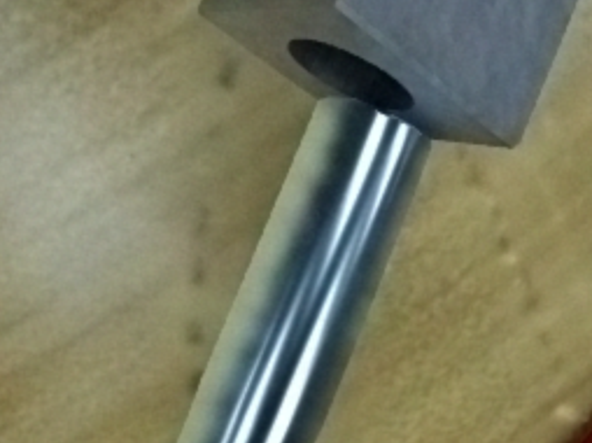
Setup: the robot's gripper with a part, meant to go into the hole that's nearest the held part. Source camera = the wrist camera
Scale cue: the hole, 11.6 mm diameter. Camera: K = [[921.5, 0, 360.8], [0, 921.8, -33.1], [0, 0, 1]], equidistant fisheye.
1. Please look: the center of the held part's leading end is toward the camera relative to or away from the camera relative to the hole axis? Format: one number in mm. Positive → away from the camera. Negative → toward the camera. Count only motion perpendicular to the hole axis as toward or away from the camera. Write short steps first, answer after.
Leading end at (376, 120), hole at (350, 76)
Gap along the axis ≈ 0.9 mm
Pushed straight in, it lands at (380, 112)
Its miss has a component of 18.9 px away from the camera
Scale that way ≈ 3.19 px/mm
Offset = 18.9 / 3.19 = 5.9 mm
=> +5.9
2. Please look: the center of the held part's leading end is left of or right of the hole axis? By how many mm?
3.7 mm right
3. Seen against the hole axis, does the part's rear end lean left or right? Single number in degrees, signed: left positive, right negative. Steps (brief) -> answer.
Leading end at (376, 120)
20 mm back along its center line: (289, 332)
If it were straight, that would be at (274, 325)
The difference has a component of 17.0 px right
At about 11.97 px/mm, that's 17.0 / 11.97 = 1.4 mm
Its rear end leans asin(1.4 / 20) = 4° that way, so its leading end points left
=> -4
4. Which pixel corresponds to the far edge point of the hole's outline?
(343, 93)
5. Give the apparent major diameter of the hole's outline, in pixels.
140
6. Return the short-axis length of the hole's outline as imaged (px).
40
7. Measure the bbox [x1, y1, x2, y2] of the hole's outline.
[287, 38, 414, 110]
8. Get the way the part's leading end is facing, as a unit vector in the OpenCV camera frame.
[0.37, -0.85, 0.38]
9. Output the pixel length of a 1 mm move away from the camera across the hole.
3.4
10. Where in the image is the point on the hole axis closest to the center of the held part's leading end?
(345, 85)
